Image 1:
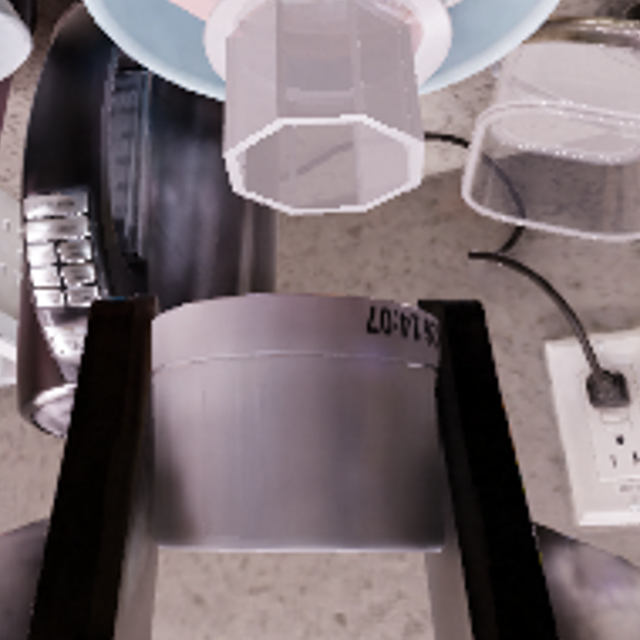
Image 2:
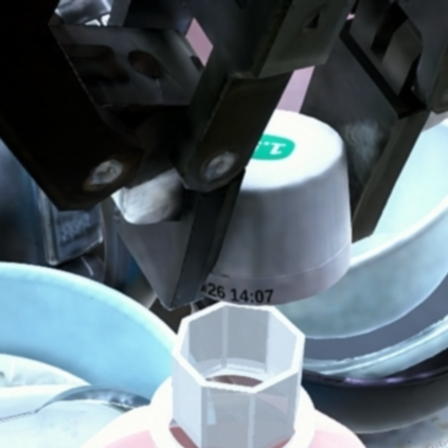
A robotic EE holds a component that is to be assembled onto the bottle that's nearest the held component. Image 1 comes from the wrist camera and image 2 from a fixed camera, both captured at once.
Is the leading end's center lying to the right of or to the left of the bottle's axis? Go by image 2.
right
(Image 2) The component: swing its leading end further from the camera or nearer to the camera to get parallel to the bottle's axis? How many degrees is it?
further, 7 deg
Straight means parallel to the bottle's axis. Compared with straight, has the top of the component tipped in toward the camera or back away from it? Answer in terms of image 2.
It has tipped 7 degrees back away from the camera.
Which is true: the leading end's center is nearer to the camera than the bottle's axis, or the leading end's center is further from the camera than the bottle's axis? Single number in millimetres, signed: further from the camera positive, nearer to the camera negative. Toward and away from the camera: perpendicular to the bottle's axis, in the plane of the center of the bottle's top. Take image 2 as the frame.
2.3
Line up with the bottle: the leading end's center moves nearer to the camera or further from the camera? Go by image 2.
nearer
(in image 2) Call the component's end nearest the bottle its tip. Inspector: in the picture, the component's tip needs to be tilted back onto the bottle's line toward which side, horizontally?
Left
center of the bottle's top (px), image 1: (324, 169)
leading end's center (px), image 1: (294, 325)
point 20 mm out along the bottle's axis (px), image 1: (333, 328)
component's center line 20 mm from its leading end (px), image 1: (299, 530)
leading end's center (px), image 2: (262, 256)
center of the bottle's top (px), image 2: (238, 344)
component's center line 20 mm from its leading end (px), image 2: (258, 156)
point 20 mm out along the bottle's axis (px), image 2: (241, 262)
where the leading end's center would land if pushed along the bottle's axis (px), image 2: (258, 337)
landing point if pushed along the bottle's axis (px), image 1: (290, 169)
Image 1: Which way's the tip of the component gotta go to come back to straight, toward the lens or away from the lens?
Away
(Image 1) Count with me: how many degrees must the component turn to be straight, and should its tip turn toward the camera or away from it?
8 degrees, away from the camera.
